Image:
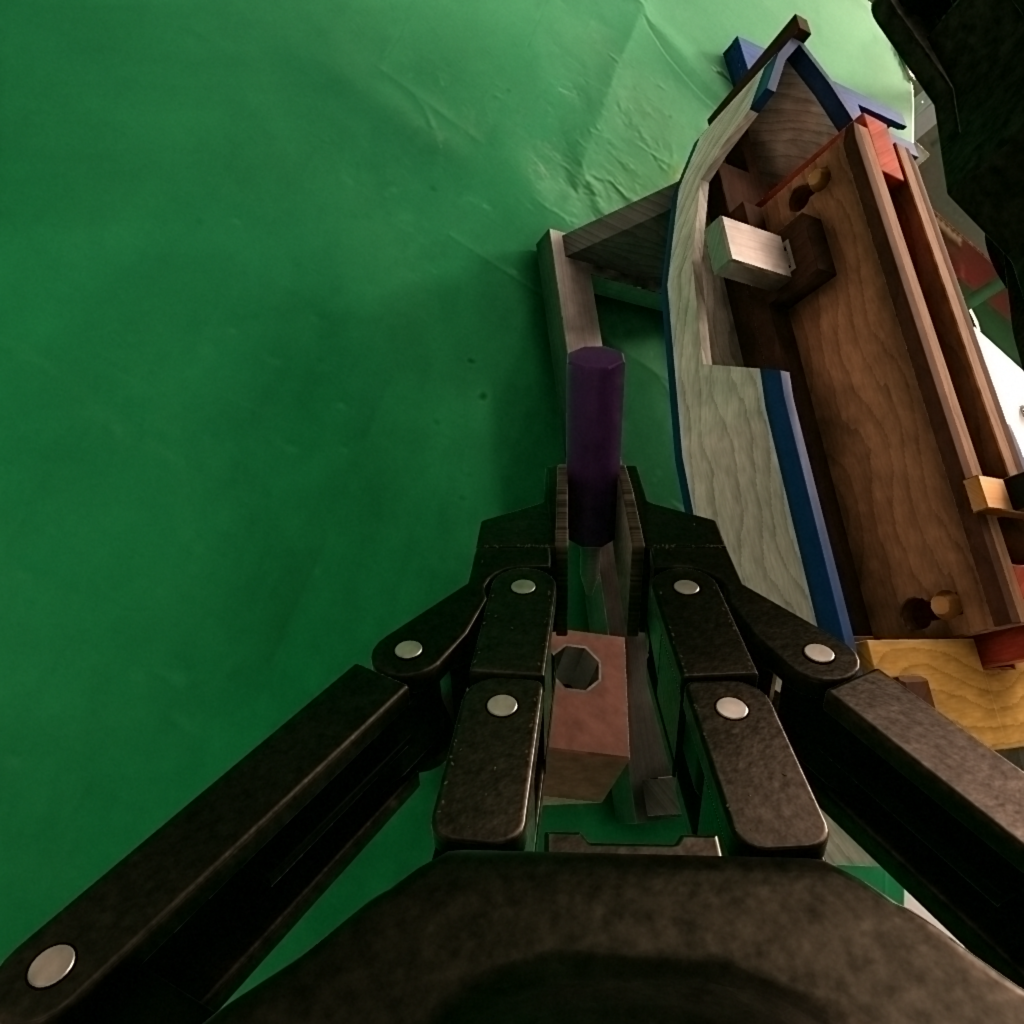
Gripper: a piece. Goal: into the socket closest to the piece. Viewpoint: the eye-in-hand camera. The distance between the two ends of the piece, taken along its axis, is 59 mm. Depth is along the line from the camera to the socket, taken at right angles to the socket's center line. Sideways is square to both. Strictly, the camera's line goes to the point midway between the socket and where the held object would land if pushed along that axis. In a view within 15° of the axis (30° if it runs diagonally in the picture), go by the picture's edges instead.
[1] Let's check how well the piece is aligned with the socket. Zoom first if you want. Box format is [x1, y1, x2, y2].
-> [380, 380, 740, 740]
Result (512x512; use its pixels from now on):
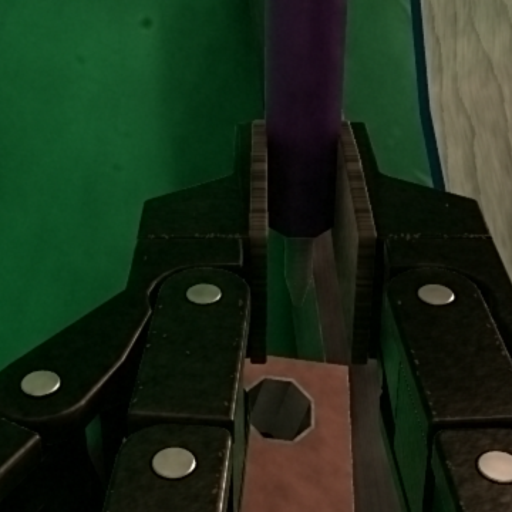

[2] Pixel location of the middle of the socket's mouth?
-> (278, 408)

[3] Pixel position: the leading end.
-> (297, 303)

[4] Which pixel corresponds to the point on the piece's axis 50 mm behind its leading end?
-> (305, 26)

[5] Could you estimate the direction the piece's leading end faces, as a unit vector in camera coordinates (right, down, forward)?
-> [0.03, 0.83, 0.55]

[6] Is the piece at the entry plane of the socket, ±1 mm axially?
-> no

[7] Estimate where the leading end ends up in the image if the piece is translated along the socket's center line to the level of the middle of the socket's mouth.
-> (260, 398)

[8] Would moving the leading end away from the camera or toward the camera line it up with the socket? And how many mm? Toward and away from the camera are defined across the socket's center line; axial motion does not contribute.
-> toward, 0.6 mm

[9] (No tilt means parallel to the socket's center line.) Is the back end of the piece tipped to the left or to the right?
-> left

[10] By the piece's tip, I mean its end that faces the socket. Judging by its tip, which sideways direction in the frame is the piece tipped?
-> Right

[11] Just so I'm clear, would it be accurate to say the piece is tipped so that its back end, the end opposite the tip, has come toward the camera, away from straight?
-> No
